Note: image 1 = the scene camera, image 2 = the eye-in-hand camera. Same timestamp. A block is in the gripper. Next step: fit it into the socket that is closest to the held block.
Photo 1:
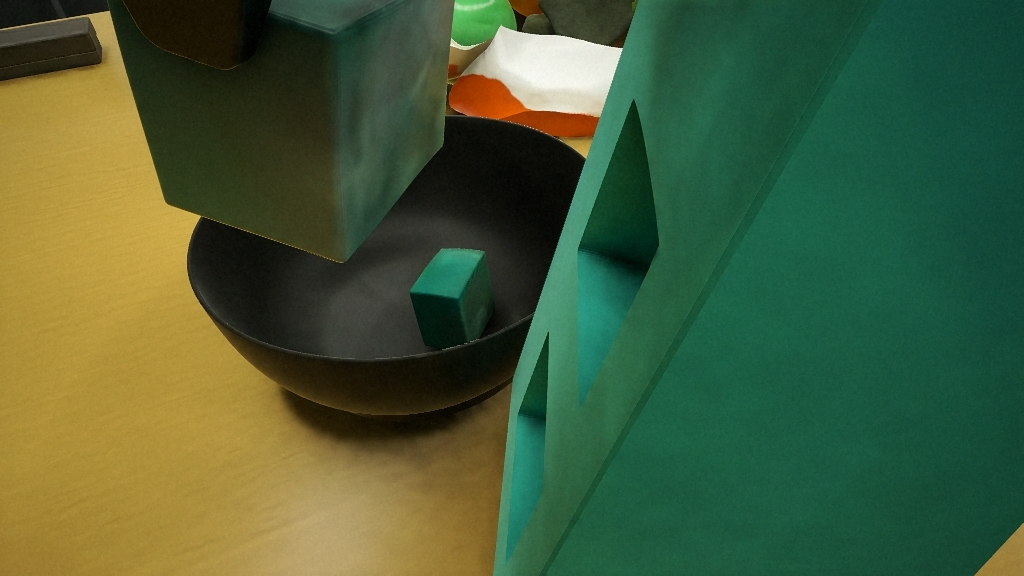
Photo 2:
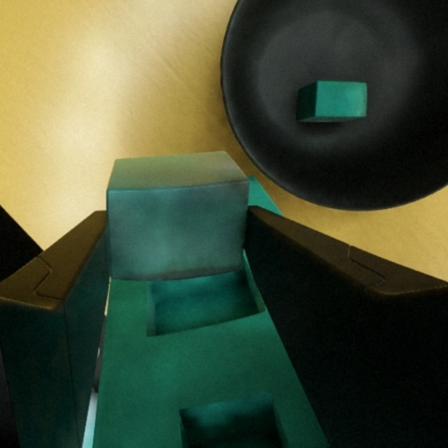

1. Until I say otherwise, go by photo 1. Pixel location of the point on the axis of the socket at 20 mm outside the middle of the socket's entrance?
[495, 223]
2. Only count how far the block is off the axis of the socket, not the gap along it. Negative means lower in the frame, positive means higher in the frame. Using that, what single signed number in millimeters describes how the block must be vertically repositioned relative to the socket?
-14.7 mm
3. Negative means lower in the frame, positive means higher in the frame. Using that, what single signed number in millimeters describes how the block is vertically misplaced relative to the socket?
+14.7 mm
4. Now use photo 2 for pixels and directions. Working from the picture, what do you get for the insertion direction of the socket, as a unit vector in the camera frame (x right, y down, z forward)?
[0.23, 0.91, 0.35]
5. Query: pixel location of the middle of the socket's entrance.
[199, 291]
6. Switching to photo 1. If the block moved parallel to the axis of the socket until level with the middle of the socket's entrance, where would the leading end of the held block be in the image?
[653, 162]
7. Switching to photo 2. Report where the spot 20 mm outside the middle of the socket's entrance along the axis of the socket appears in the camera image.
[190, 251]
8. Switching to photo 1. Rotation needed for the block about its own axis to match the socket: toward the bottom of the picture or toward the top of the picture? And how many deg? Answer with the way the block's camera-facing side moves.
1 deg down
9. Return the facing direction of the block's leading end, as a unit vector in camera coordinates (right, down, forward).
[0.95, 0.30, -0.10]
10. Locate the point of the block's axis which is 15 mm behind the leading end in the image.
[315, 78]
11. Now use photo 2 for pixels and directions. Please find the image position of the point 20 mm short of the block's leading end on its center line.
[171, 197]
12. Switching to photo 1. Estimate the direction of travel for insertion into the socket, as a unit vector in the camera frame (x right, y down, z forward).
[0.98, 0.20, 0.08]
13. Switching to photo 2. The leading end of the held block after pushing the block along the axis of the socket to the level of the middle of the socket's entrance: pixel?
[192, 332]
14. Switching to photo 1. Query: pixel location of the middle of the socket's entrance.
[607, 247]
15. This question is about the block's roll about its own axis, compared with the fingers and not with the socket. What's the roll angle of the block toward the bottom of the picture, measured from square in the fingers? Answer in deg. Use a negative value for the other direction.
+1
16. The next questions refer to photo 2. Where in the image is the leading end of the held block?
[172, 252]
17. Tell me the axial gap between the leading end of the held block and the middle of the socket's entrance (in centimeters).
3.54
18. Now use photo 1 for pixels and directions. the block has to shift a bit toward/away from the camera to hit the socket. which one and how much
away, 16.4 mm
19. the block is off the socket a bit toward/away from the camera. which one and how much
toward, 16.4 mm
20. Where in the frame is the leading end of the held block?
[413, 106]
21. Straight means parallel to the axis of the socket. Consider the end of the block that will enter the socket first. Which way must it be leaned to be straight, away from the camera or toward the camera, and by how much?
Away from the camera, 11°
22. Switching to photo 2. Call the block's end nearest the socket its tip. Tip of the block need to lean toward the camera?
No
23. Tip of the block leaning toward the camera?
Yes
